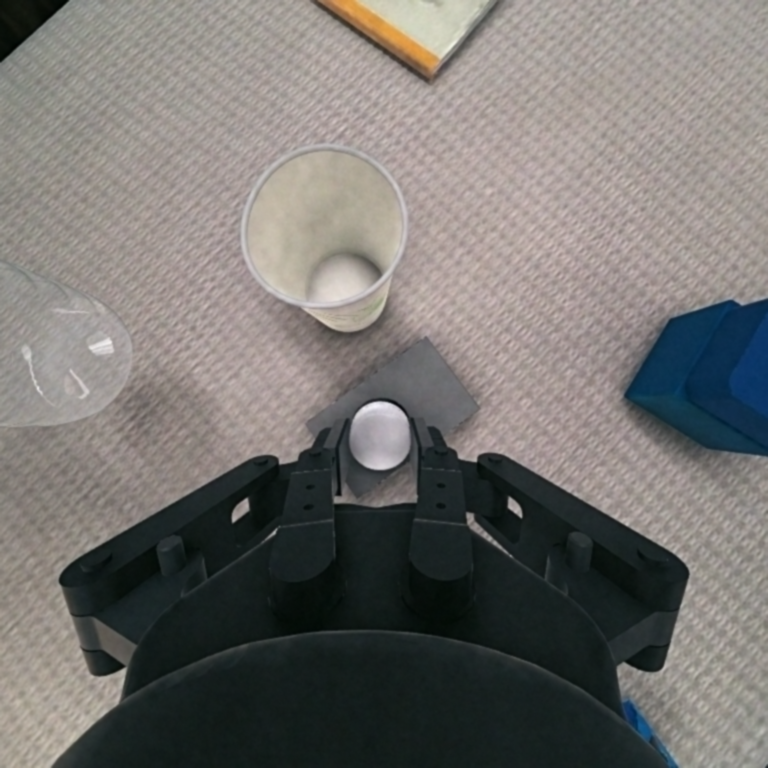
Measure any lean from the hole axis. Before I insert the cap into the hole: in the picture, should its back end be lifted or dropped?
Lifted
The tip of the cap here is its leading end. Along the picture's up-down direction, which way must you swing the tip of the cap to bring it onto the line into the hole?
Downward
